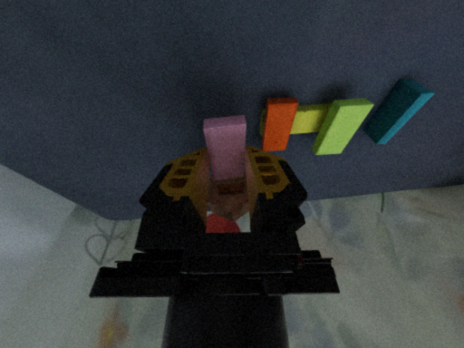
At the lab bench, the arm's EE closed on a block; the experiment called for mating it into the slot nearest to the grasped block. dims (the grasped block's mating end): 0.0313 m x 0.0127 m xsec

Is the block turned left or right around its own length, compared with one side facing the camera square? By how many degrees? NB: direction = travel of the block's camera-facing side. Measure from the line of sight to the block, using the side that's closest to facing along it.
Right, 4.3°
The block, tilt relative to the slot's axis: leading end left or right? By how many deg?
Left, 1.8°
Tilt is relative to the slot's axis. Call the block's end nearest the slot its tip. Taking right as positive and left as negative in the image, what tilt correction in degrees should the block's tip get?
1.8°
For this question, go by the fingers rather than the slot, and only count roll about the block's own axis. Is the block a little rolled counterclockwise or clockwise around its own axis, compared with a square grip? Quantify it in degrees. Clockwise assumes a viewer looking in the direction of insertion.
Counterclockwise, 7.8°
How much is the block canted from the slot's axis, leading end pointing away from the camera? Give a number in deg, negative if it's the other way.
-0.8
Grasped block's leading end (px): [228, 174]
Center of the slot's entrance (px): [230, 188]
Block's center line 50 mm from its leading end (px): [225, 135]
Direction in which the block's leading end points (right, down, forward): [0.03, 0.61, 0.79]
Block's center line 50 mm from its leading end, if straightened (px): [223, 136]
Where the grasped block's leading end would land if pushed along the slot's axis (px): [230, 188]
